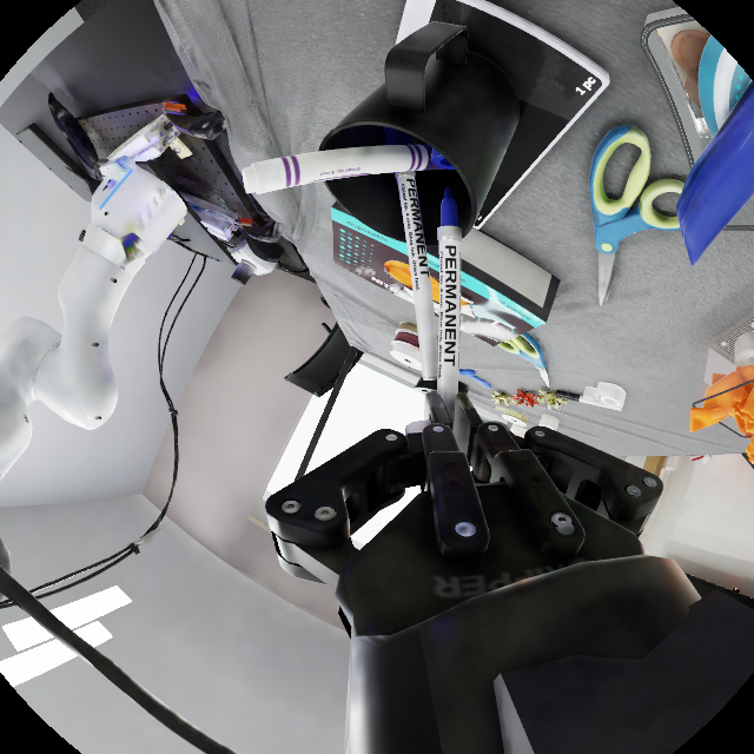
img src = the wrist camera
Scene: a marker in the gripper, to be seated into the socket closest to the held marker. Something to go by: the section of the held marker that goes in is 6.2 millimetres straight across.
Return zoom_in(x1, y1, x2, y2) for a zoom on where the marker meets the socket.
zoom_in(400, 100, 530, 230)
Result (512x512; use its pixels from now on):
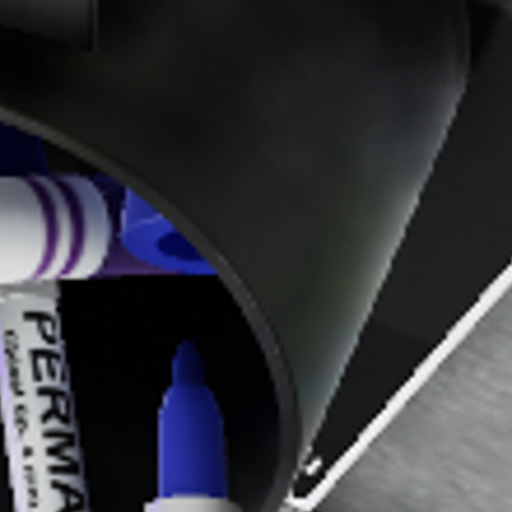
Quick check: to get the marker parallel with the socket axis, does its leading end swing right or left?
right
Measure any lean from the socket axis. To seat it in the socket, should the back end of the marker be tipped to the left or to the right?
left
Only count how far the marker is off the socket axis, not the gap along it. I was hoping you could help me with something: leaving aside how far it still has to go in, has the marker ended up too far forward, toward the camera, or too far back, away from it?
back
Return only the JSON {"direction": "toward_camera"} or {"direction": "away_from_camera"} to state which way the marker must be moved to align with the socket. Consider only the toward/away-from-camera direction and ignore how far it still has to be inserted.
{"direction": "toward_camera"}
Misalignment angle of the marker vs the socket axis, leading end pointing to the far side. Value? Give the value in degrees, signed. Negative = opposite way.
2
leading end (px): (186, 342)
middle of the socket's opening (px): (195, 247)
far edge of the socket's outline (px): (194, 261)
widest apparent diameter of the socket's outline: 75 px
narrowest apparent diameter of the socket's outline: 29 px
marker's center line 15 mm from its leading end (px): (190, 449)
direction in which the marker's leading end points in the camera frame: [0.00, -0.98, -0.19]
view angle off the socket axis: 66°
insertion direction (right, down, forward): [0.09, -0.97, -0.24]
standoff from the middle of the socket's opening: 12.9 mm
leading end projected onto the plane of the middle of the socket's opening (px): (192, 254)
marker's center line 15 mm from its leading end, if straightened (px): (179, 449)
